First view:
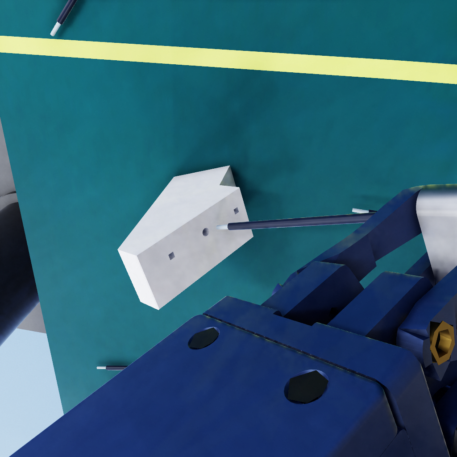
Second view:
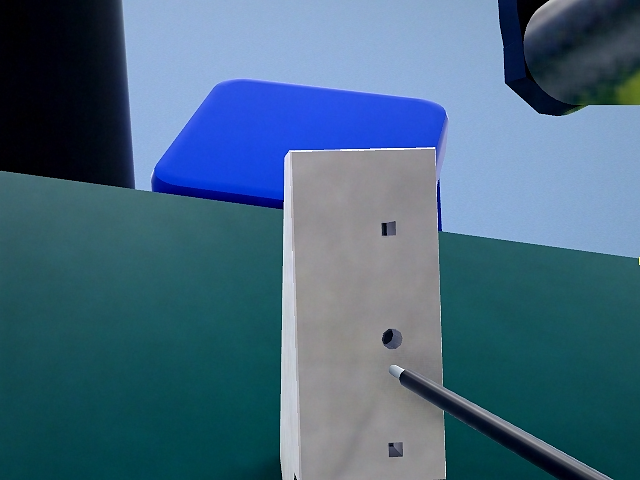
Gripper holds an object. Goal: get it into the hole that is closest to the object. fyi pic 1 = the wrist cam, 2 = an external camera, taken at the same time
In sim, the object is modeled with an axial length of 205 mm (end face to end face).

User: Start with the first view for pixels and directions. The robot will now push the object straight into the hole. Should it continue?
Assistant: No. Swing the object's rear end 10° toward the bottom of the picture, pivoting on its leading end. Shift the object 4 mm toward the bottom of the picture and 6 mm to the near side. Then push it straight in.

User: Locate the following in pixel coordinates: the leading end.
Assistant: (217, 227)

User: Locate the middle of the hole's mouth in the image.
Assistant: (205, 232)

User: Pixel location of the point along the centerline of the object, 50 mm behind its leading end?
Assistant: (288, 222)

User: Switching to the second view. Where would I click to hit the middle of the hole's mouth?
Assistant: (392, 338)

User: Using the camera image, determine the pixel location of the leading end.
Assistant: (393, 369)

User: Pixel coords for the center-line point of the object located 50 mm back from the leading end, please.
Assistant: (480, 420)

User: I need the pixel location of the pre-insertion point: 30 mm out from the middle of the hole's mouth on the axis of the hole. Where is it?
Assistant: (416, 350)

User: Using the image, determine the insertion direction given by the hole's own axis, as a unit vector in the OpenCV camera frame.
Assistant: [-0.10, 0.01, 1.00]

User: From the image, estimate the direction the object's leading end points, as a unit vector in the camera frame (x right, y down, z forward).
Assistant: [-0.26, -0.07, 0.96]

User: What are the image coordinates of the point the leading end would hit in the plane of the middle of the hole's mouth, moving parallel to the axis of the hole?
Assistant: (391, 368)

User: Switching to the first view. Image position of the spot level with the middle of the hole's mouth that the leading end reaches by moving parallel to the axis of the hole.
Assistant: (214, 226)
